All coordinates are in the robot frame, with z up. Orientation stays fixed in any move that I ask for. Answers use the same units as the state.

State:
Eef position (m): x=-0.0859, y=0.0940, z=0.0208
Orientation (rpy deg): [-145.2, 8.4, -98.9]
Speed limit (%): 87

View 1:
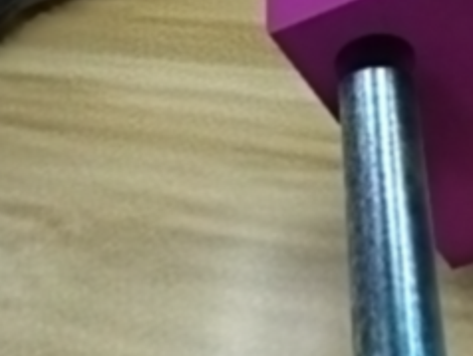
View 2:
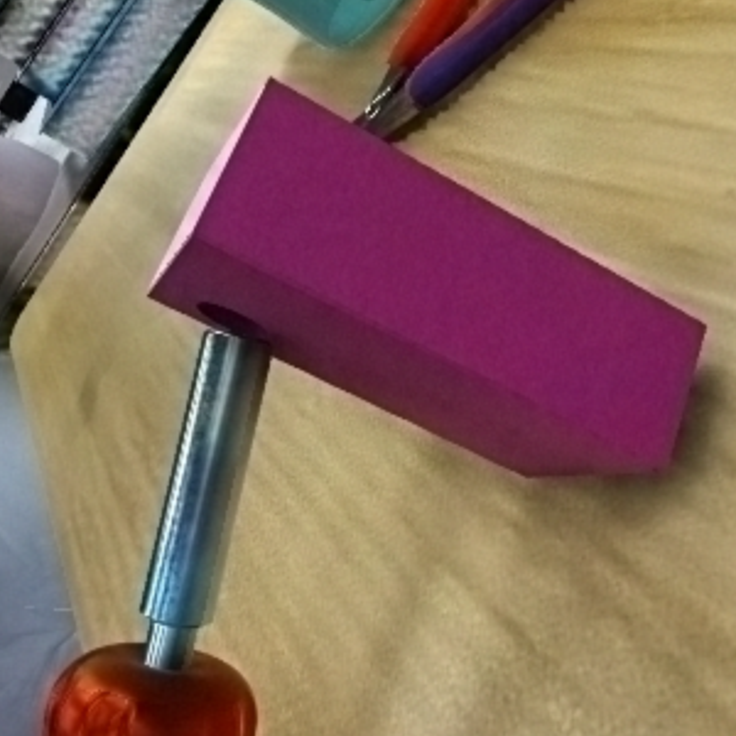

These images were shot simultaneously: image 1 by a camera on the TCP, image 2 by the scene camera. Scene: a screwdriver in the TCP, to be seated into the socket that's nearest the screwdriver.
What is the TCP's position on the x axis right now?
-0.0859

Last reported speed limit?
87%
